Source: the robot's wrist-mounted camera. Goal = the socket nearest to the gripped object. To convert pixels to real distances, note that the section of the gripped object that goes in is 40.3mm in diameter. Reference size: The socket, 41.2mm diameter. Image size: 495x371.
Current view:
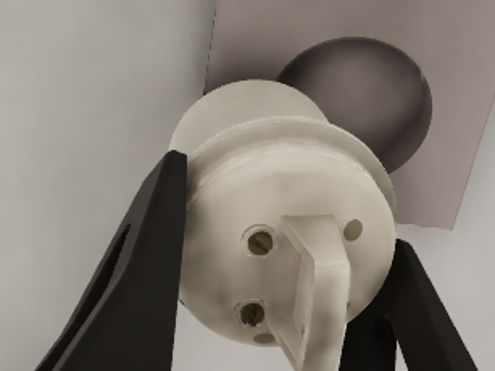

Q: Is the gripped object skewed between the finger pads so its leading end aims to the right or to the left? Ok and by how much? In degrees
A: left, 1°
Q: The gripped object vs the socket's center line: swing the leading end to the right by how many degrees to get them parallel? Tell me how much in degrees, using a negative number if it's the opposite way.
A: 9
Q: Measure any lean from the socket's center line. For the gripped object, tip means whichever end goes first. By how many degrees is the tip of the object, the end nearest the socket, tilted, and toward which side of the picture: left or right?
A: 9° to the left
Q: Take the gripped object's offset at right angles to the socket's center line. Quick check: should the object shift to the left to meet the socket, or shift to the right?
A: It should shift to the right.
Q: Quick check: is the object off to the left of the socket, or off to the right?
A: It's off to the left.
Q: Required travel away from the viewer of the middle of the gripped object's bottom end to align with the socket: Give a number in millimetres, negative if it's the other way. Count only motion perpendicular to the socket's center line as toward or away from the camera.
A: -2
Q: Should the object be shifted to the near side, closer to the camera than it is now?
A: Yes
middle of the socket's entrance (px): [348, 114]
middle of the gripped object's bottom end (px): [250, 155]
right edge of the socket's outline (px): [432, 102]
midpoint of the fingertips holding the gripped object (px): [280, 210]
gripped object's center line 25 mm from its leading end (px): [270, 212]
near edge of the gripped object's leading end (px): [236, 80]
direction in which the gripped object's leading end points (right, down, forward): [-0.13, -0.34, 0.93]
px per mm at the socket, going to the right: 4.1
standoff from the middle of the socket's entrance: 10 mm
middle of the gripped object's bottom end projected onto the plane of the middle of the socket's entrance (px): [250, 136]
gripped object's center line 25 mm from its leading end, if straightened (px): [251, 216]
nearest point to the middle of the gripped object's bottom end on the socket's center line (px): [354, 132]
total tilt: 9°
